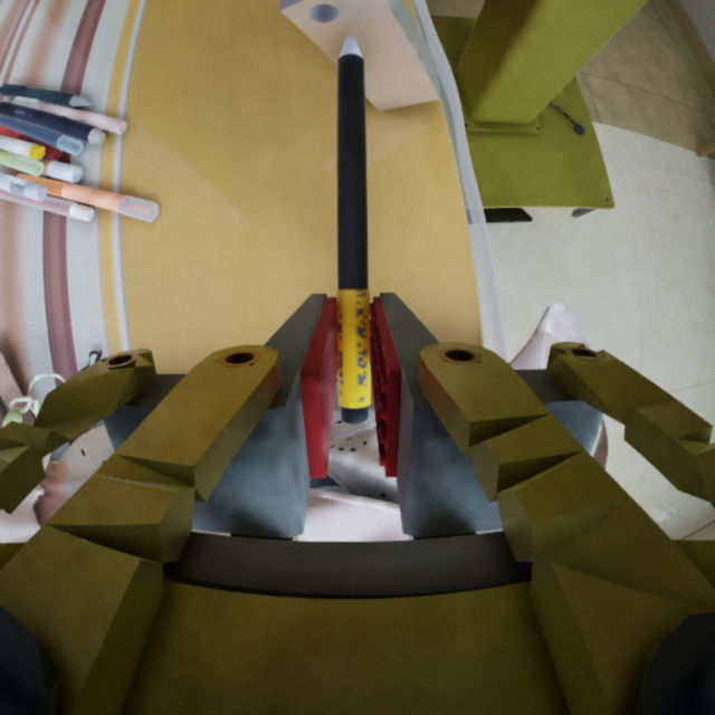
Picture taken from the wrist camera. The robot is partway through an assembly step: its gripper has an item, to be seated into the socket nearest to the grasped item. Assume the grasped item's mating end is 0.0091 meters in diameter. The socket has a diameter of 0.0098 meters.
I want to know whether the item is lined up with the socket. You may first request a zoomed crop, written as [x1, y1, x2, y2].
[270, 0, 390, 120]
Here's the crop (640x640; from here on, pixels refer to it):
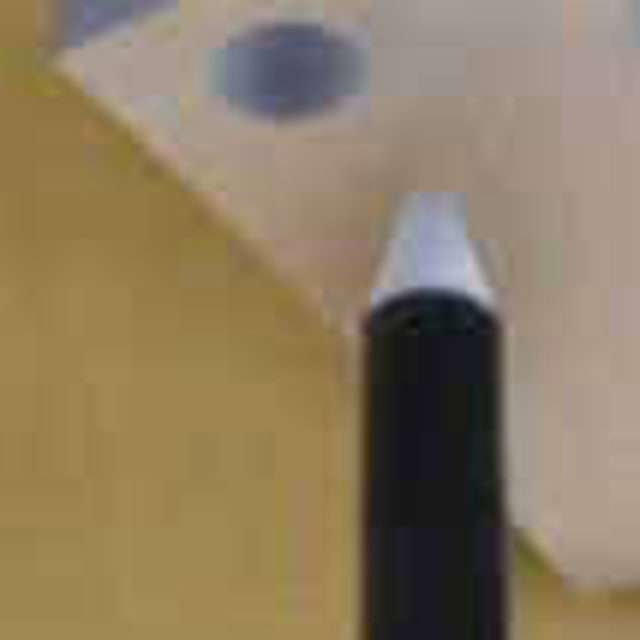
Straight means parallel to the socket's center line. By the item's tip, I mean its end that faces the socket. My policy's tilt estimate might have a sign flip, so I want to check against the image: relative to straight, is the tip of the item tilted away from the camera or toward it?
The tip is tilted toward the camera.
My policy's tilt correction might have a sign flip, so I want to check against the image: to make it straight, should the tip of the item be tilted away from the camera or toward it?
The tip should be tilted away from the camera.
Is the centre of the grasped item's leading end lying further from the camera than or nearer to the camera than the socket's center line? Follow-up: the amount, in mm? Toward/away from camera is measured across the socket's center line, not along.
8.6 mm further
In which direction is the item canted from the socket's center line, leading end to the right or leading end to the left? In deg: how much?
1.0 degrees right
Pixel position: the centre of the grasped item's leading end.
(429, 186)
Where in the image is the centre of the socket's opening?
(285, 72)
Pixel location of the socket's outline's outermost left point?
(207, 76)
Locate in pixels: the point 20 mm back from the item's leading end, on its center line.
(431, 403)
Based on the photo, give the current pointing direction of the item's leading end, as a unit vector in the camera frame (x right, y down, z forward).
[-0.01, -0.99, -0.15]
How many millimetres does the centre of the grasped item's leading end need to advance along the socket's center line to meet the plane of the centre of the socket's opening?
3.6 mm
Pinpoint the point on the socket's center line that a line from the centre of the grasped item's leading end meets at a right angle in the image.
(285, 106)
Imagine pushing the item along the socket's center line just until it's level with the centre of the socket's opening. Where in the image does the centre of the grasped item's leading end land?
(428, 152)
